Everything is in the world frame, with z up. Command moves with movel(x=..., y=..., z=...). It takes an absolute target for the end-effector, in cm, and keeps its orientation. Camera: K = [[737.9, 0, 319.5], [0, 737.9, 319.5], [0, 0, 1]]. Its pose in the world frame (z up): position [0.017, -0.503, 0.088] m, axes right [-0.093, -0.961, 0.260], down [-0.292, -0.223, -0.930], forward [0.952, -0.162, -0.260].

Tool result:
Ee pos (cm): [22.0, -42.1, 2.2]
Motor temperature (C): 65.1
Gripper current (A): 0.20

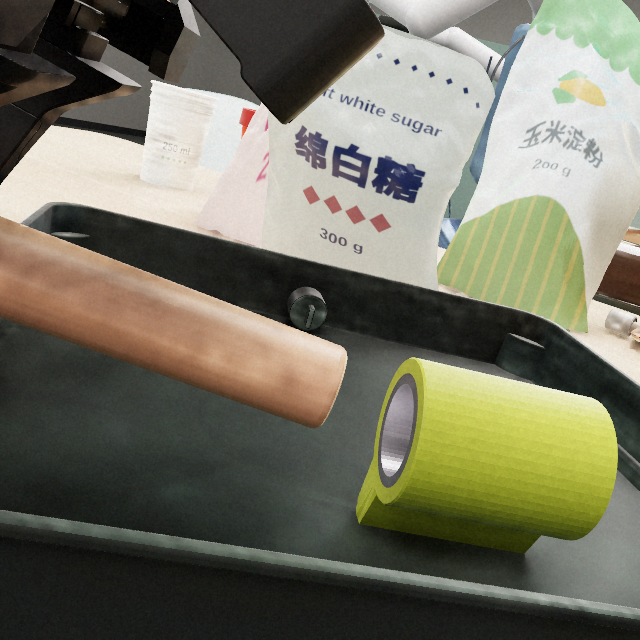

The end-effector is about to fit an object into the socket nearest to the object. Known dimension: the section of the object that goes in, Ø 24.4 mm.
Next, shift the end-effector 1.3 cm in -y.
movel(x=22.0, y=-43.4, z=2.2)
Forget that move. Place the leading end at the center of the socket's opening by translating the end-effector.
movel(x=21.3, y=-44.0, z=1.7)
